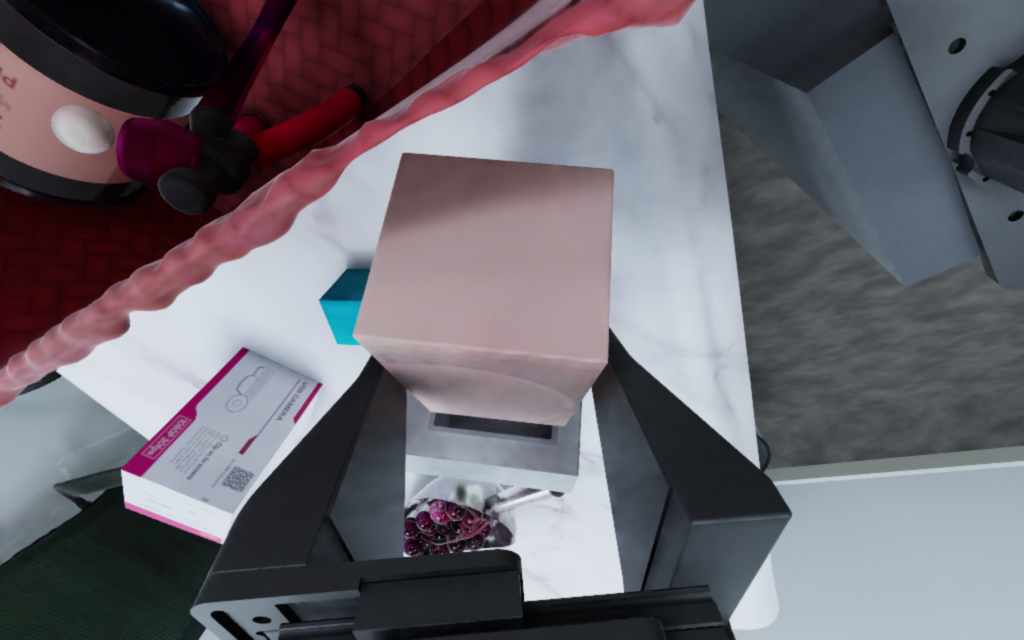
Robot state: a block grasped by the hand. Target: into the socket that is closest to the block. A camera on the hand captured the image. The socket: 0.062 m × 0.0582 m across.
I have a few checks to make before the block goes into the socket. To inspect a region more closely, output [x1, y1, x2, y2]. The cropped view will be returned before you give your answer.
[250, 120, 670, 540]
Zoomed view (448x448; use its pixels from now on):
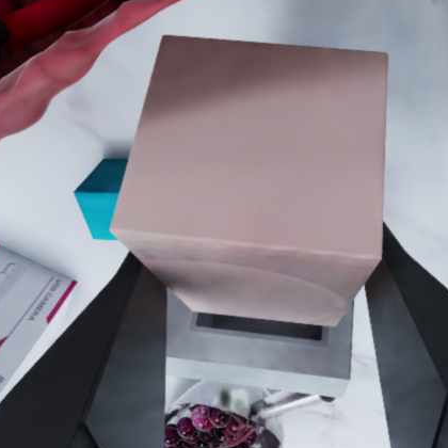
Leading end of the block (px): [271, 254]
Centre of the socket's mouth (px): [266, 277]
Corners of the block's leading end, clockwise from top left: [214, 189], [343, 202], [336, 327], [191, 311]
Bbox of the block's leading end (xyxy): [191, 189, 343, 327]
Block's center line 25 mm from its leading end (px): [269, 235]
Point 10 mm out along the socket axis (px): [265, 269]
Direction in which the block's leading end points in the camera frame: [0.01, 0.38, 0.93]
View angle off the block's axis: 17°
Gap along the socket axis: 36.8 mm
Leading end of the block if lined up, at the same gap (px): [260, 244]
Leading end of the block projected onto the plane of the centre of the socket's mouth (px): [275, 286]
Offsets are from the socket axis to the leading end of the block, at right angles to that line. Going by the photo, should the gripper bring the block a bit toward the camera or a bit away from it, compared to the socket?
A bit away from the camera, 5.5 mm.
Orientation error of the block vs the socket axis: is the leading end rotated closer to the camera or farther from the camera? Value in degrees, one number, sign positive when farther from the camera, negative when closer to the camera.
9
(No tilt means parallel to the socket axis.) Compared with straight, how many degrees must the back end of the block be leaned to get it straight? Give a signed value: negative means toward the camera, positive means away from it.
+9°
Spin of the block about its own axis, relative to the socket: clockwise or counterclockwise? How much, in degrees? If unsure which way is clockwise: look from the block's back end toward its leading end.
1° counterclockwise
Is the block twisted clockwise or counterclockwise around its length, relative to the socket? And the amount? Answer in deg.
1° counterclockwise
